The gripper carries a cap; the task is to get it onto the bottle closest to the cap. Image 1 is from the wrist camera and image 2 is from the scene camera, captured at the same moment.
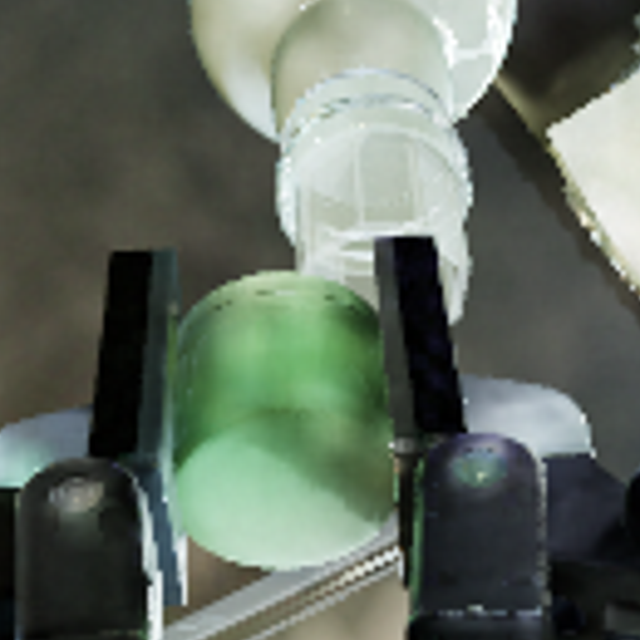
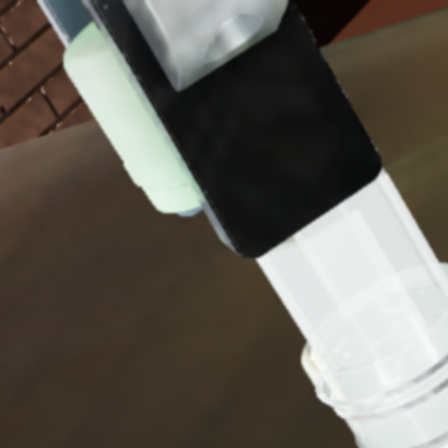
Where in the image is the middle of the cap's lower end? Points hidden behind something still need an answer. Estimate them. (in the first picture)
(281, 355)

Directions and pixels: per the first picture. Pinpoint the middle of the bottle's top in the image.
(383, 289)

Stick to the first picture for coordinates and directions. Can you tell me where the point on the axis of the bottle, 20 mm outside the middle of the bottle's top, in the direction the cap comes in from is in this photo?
(394, 402)

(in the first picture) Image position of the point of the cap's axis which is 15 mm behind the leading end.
(283, 444)

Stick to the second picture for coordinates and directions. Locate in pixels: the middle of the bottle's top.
(314, 206)

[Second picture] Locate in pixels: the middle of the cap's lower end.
(237, 156)

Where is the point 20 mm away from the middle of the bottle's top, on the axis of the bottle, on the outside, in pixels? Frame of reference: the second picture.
(232, 71)

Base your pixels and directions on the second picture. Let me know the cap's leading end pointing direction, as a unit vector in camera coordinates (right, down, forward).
[0.49, 0.77, 0.41]

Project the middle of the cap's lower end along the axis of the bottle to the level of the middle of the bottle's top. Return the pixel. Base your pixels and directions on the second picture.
(265, 202)

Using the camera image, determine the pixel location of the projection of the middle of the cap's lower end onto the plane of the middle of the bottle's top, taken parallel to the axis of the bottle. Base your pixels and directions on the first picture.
(280, 315)

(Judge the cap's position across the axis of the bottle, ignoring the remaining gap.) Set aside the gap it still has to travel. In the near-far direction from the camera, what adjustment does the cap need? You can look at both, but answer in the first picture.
Move it nearer the camera.

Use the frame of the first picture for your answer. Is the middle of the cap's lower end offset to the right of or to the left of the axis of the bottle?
left
